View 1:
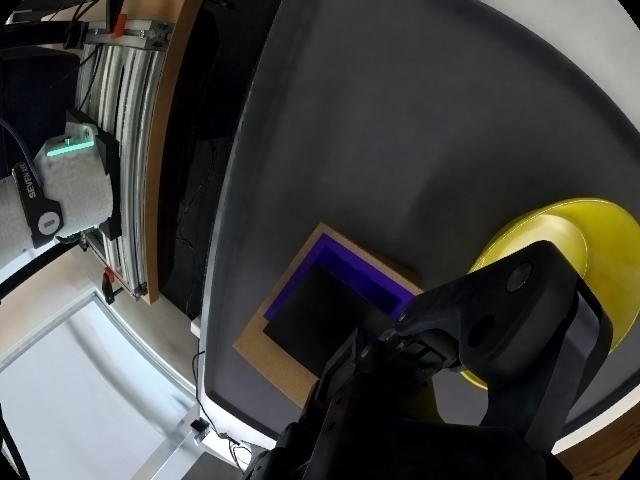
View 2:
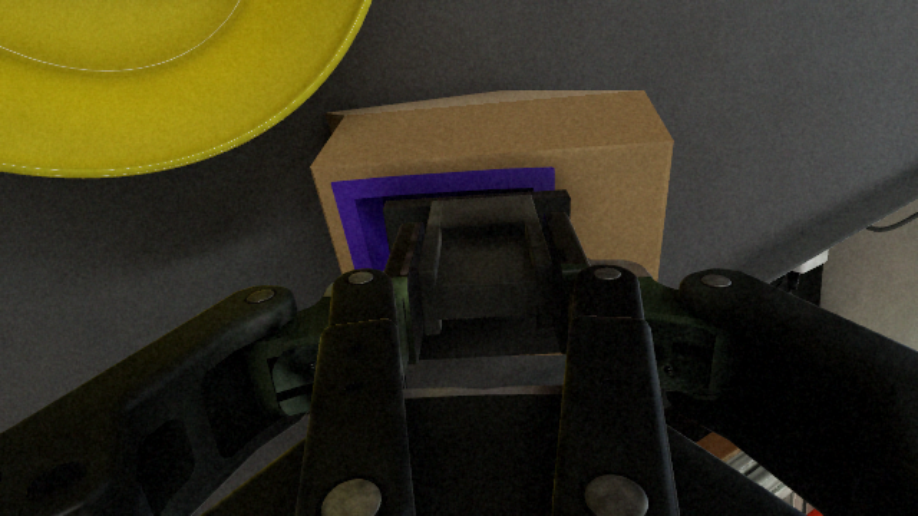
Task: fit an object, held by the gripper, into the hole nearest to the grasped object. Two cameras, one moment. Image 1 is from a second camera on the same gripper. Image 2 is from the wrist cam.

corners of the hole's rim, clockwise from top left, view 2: (354, 197), (533, 186), (539, 331), (389, 335)

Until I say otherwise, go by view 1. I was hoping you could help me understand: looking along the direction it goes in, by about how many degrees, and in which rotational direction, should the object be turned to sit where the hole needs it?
2° counterclockwise

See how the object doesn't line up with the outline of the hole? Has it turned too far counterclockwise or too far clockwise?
clockwise
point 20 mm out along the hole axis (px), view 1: (330, 310)

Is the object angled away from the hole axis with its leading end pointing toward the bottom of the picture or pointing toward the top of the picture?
up

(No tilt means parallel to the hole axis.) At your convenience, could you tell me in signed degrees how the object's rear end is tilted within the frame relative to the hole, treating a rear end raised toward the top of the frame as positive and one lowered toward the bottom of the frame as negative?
-10°
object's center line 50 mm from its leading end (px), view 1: (312, 356)
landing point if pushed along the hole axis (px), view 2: (482, 261)
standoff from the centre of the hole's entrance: 10.8 mm
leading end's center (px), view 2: (481, 279)
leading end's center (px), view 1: (326, 326)
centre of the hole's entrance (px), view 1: (336, 309)

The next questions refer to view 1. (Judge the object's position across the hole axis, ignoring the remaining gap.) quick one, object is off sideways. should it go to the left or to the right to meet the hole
to the right

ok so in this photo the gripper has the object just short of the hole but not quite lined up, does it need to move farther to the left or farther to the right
farther to the right
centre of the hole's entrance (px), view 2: (453, 269)
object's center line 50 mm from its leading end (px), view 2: (484, 366)
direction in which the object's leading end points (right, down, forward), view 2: [0.02, -0.42, 0.91]
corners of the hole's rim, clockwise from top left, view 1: (325, 245), (403, 300), (347, 373), (275, 315)

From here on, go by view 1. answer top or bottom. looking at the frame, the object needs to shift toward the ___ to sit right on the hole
top

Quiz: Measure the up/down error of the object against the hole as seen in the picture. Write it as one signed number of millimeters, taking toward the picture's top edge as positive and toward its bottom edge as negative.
-10.6 mm

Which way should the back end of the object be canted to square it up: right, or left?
It should be canted left.

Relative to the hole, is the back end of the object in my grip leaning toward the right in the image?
Yes
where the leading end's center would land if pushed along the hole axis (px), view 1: (330, 325)

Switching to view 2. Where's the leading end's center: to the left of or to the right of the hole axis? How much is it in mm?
right, 10.1 mm

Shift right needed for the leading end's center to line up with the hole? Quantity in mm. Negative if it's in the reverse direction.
-10.1

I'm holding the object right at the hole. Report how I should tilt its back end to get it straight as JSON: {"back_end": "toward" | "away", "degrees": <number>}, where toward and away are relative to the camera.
{"back_end": "away", "degrees": 11}

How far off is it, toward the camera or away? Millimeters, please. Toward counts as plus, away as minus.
+5.2 mm

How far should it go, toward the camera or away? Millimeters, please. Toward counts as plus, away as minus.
-5.2 mm
